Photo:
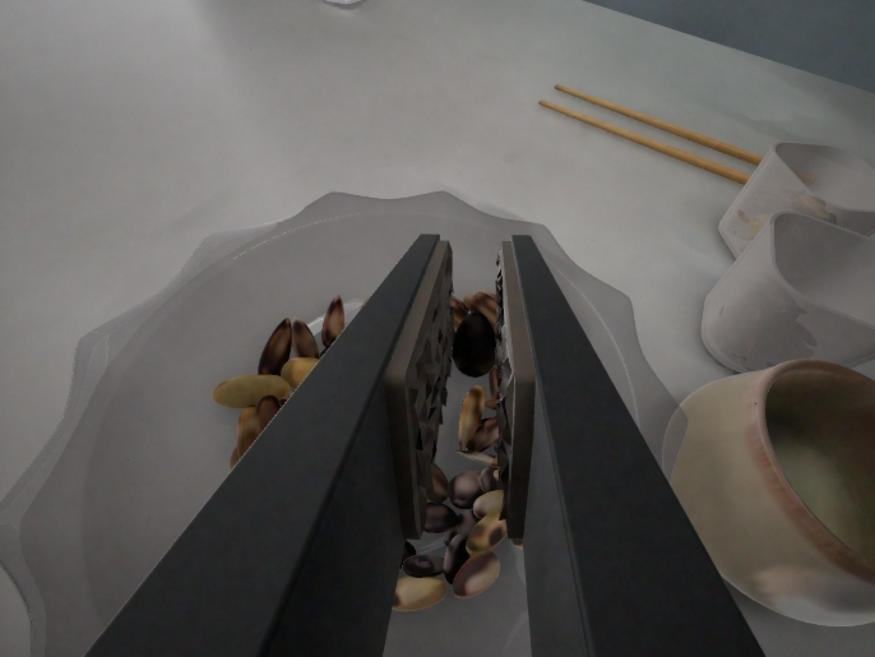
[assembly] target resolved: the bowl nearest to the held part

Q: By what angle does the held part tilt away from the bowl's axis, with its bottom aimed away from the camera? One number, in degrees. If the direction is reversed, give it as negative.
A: 24
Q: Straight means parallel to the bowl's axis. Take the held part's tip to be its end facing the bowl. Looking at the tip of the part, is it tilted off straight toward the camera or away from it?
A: Away
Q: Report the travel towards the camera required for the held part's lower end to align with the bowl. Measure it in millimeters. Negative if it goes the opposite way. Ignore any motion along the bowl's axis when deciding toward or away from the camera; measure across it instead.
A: -7.3
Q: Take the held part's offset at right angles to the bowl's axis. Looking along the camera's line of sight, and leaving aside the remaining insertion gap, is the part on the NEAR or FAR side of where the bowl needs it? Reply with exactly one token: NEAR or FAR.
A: NEAR
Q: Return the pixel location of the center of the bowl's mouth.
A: (396, 379)
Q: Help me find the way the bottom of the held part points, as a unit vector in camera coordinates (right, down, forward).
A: [-0.07, 0.23, 0.97]
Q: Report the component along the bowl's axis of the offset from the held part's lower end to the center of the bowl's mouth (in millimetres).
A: 35.4
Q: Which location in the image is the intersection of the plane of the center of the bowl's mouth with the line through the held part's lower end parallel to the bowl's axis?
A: (463, 401)
